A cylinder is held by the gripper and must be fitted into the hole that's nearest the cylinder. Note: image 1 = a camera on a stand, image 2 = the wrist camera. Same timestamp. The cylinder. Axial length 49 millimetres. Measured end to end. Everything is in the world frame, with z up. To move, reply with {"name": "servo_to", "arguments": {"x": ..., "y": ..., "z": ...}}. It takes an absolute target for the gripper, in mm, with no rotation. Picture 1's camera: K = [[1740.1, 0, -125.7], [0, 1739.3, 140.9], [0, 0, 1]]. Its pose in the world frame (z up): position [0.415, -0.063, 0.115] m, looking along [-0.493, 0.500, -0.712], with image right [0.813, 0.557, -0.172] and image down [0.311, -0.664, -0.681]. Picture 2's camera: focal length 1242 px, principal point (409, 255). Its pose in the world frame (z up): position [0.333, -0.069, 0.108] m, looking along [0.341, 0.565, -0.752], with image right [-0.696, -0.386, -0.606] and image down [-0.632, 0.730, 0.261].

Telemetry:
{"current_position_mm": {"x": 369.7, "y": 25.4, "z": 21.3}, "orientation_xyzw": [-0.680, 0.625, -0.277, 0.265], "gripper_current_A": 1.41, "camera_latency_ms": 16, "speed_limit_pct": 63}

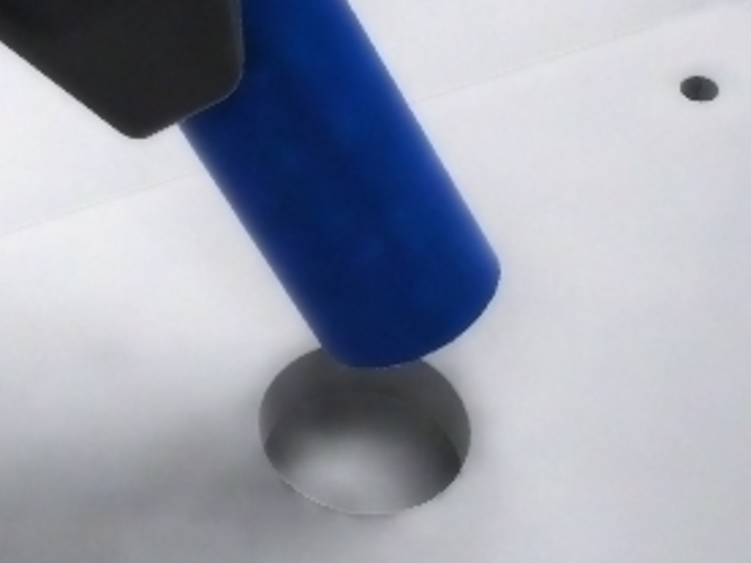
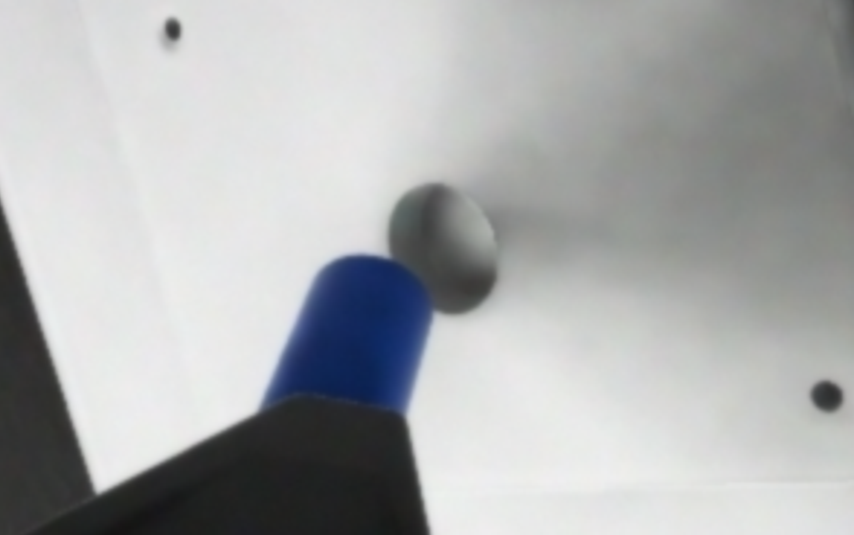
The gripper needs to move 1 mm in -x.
{"name": "servo_to", "arguments": {"x": 368.7, "y": 25.4, "z": 21.3}}
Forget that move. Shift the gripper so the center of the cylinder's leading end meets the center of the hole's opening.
{"name": "servo_to", "arguments": {"x": 369.0, "y": 18.6, "z": 12.1}}
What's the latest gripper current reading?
1.41 A
